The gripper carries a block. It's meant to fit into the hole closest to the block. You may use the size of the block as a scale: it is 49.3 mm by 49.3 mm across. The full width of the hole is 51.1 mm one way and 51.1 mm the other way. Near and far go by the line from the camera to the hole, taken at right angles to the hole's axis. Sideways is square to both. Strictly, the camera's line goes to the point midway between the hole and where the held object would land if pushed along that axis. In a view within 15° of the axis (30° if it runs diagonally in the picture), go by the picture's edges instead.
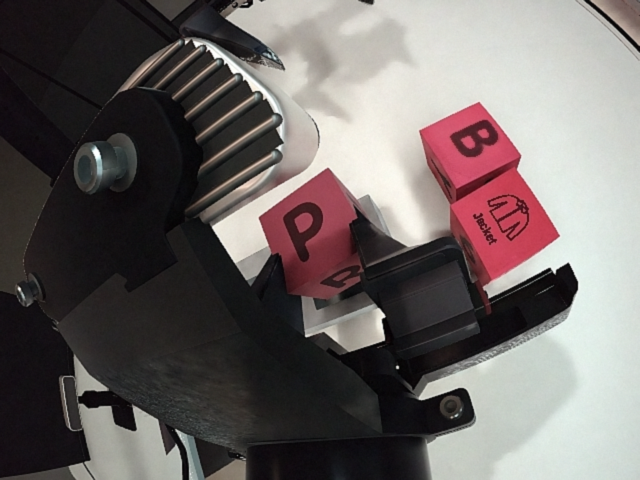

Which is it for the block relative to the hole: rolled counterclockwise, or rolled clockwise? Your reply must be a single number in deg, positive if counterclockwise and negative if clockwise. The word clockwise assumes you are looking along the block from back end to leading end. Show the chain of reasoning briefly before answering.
Across its leading end, its midline runs from (313, 267) to (374, 229)
Matched to the hole, that would run from (311, 263) to (376, 233)
So it's rolled about 7° counterclockwise
Final answer: 7
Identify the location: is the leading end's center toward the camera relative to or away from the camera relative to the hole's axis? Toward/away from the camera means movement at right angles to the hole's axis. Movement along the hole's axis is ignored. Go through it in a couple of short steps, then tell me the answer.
Leading end at (343, 249), hole at (337, 263)
Gap along the axis ≈ 8.9 mm
Pushed straight in, it lands at (347, 251)
Its miss has a component of 4.1 px toward the camera
Scale that way ≈ 1.33 px/mm
Offset = 4.1 / 1.33 = 3.1 mm
Final answer: Toward
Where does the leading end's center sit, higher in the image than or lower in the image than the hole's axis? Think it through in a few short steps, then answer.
Leading end at (343, 249), hole at (337, 263)
Gap along the axis ≈ 8.9 mm
Pushed straight in, it lands at (347, 251)
Its miss has a component of 14.7 px up in the image
Scale that way ≈ 1.45 px/mm
Offset = 14.7 / 1.45 = 10.1 mm
Final answer: Higher
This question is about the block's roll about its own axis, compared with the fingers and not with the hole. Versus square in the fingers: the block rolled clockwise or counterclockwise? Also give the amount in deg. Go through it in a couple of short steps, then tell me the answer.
Across its leading end, its midline runs from (313, 267) to (374, 229)
Square in the fingers, that would run from (311, 263) to (377, 233)
So it's rolled about 8° counterclockwise
Final answer: 8 degrees counterclockwise
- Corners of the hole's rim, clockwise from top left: (297, 245), (357, 215), (384, 282), (316, 310)
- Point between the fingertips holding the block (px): (321, 228)
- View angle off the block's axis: 25 degrees
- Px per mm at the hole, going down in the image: 1.4
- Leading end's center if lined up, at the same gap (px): (332, 260)
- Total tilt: 0 degrees
